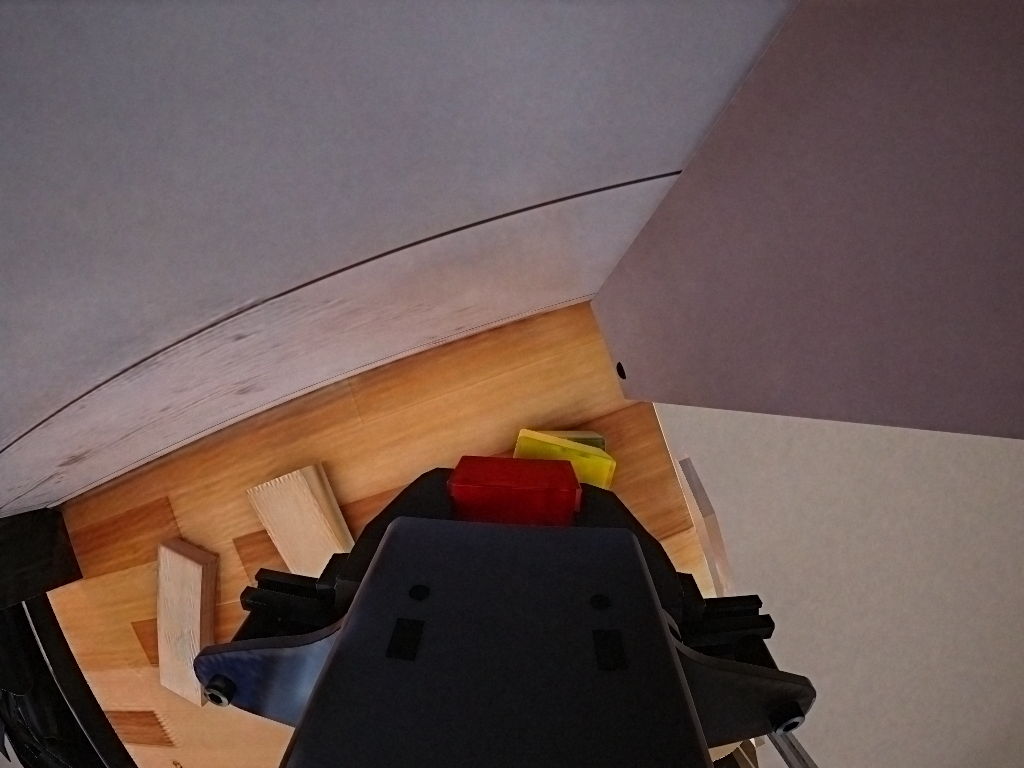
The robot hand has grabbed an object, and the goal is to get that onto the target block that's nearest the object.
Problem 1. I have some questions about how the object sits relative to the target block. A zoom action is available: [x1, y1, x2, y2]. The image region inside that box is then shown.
[270, 340, 650, 720]
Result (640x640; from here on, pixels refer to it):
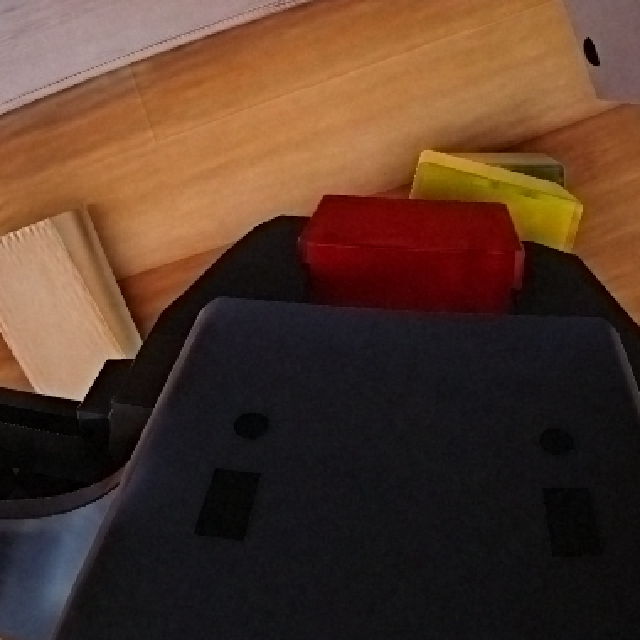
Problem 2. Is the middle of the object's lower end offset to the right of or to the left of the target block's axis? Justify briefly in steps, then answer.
Leading end at (410, 281), target block at (480, 265)
Gap along the axis ≈ 3.9 mm
Pushed straight on, it lands at (411, 275)
Its miss has a component of 69.6 px left
Scale that way ≈ 5.97 px/mm
Offset = 69.6 / 5.97 = 11.7 mm
Answer: left
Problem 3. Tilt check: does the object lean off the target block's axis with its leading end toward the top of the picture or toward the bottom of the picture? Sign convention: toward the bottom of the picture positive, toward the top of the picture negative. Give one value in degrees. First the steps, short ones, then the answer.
Leading end at (410, 281)
10 mm back along its center line: (409, 301)
If it were straight, that would be at (408, 296)
The difference has a component of 5.1 px toward the bottom of the picture
At about 6.31 px/mm, that's 5.1 / 6.31 = 0.8 mm
Its rear end leans asin(0.8 / 10) = 5° that way, so its leading end points toward the top of the picture
Answer: -5
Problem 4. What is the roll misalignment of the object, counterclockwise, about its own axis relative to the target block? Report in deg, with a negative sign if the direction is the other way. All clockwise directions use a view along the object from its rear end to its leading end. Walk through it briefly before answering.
Across its leading end, its midline runs from (320, 276) to (500, 284)
Matched to the target block, that would run from (323, 258) to (497, 302)
So it's rolled about 12° counterclockwise
Answer: +12
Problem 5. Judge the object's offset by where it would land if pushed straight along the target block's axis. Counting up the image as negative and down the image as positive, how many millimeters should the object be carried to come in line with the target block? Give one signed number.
-1.9 mm
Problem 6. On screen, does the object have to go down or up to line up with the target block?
Up
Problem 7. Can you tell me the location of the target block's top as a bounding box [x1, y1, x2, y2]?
[375, 159, 586, 363]
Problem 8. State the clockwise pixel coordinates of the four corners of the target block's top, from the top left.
(419, 159), (586, 203), (538, 363), (375, 323)
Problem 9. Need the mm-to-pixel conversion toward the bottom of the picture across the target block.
5.8
